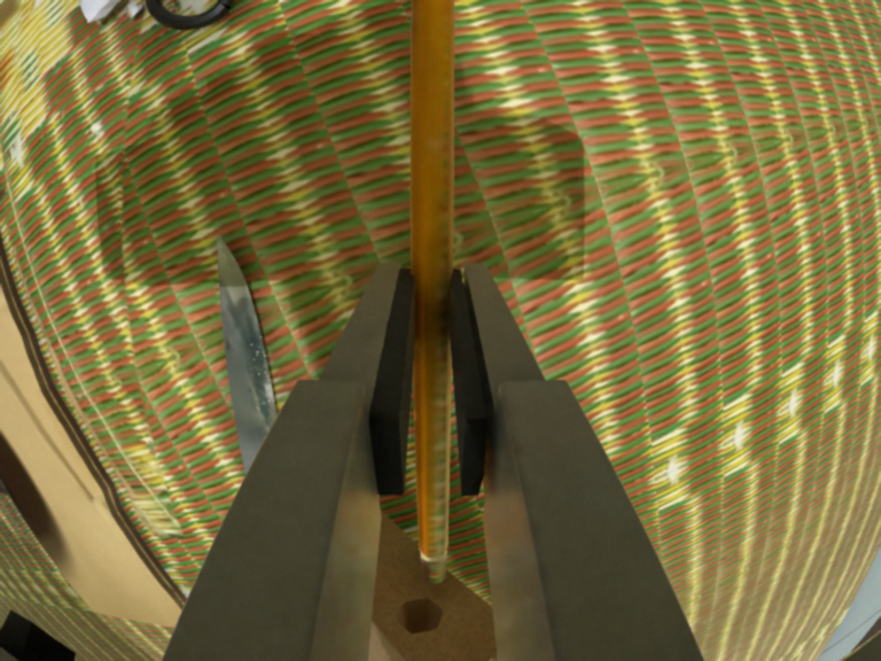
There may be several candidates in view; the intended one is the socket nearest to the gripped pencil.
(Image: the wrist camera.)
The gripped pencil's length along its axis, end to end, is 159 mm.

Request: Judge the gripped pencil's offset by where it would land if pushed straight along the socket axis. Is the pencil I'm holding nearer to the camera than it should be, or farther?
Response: It's farther than it should be.
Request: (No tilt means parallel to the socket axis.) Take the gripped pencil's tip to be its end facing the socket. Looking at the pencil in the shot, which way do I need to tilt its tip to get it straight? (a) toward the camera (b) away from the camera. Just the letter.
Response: a
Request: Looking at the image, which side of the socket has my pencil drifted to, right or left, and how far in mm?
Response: Right, 4.5 mm
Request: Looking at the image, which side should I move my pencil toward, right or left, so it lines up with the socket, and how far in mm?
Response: Left, 4.5 mm
